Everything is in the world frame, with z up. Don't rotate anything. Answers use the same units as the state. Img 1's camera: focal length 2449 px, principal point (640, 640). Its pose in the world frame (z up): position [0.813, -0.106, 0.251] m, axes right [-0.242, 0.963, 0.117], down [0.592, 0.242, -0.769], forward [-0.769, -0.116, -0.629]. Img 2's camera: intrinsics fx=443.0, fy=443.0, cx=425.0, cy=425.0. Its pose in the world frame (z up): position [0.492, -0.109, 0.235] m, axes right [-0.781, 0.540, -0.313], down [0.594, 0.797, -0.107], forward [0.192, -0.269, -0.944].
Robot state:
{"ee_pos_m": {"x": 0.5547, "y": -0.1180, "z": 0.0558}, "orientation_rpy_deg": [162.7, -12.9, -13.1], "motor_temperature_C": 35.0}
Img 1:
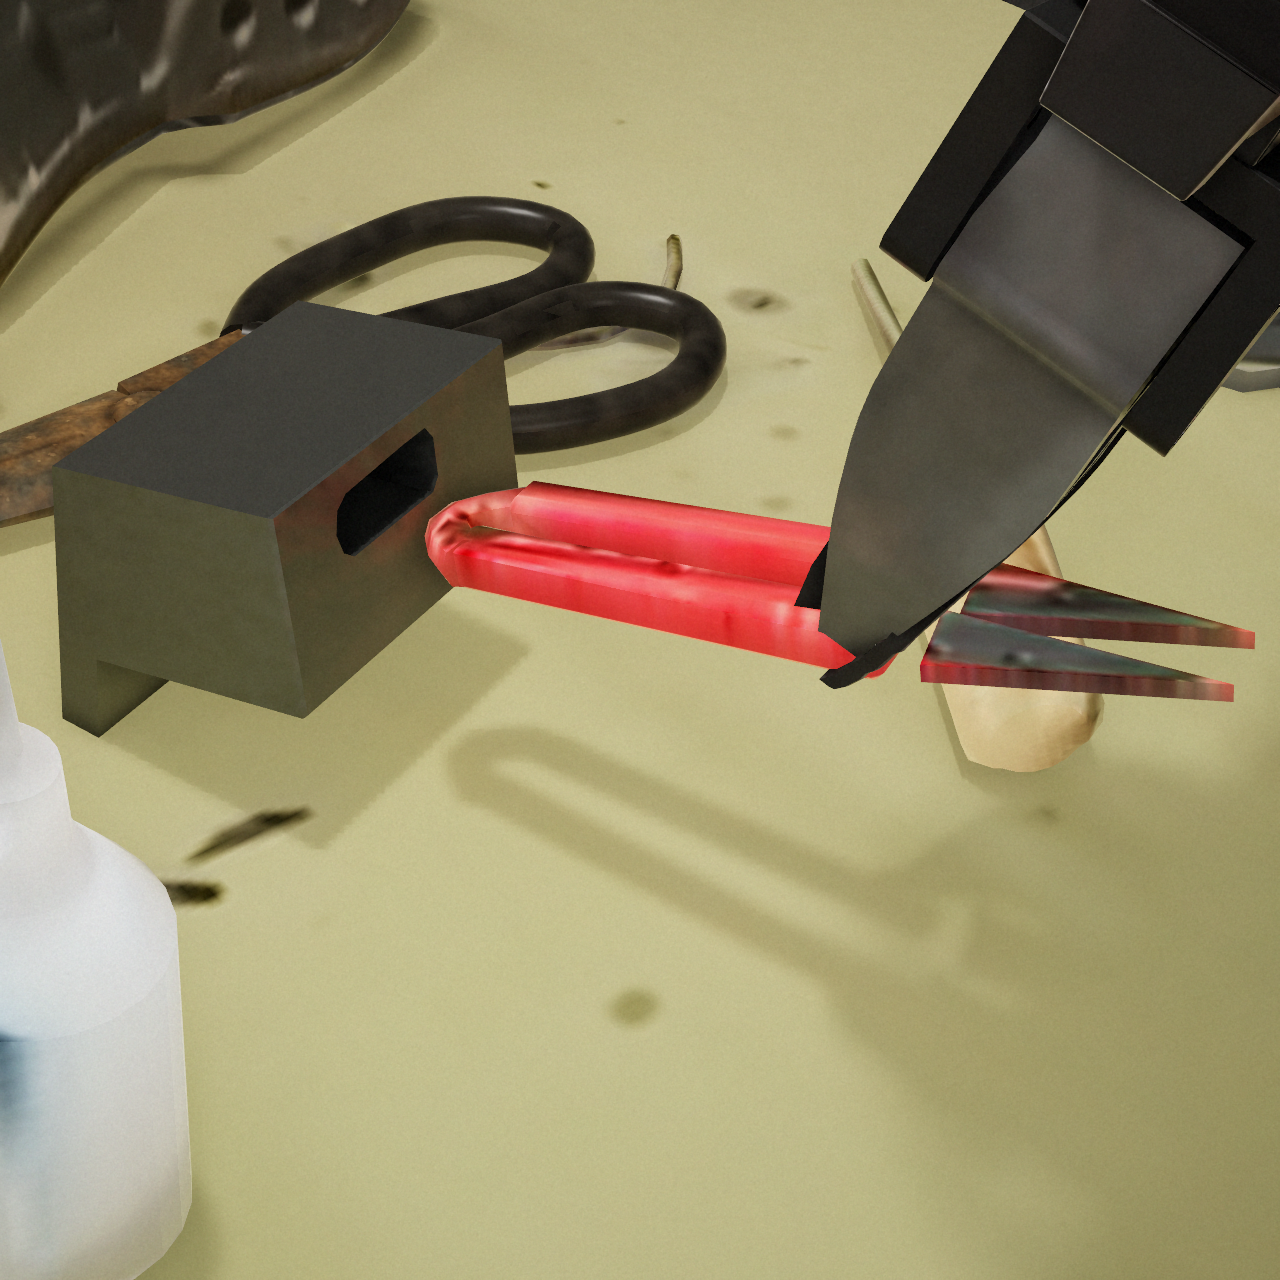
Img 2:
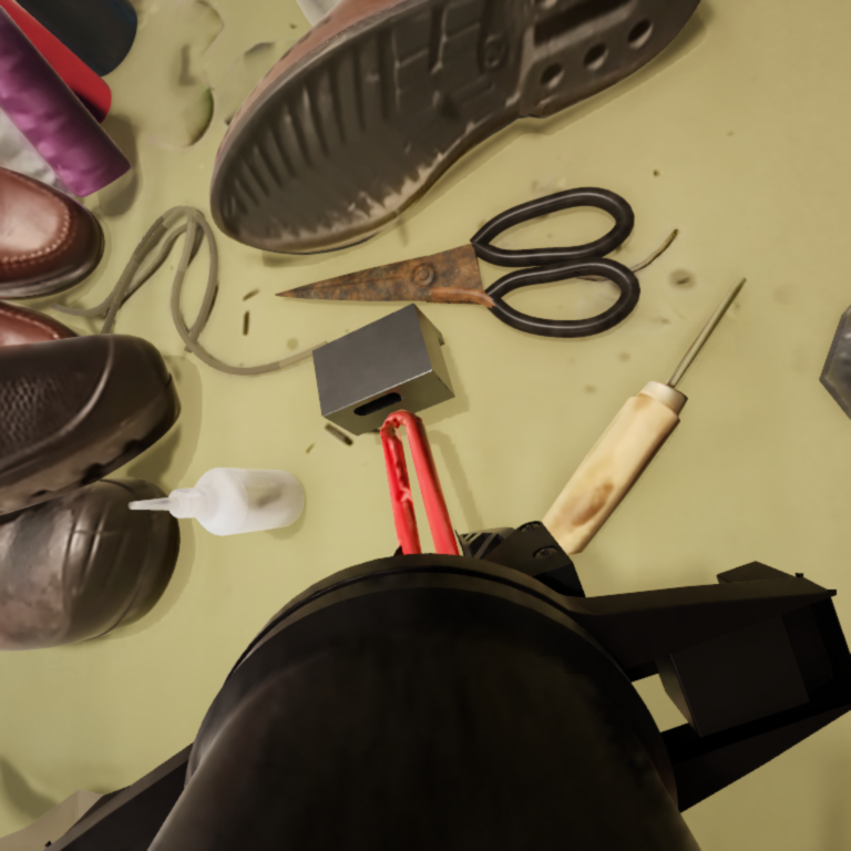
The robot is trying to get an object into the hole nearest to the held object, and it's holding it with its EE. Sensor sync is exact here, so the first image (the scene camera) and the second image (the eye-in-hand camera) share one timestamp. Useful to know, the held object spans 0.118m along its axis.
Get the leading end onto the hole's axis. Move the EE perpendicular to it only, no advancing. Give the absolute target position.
{"x": 0.5600, "y": -0.1213, "z": 0.0636}
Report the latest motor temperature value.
35.0 C
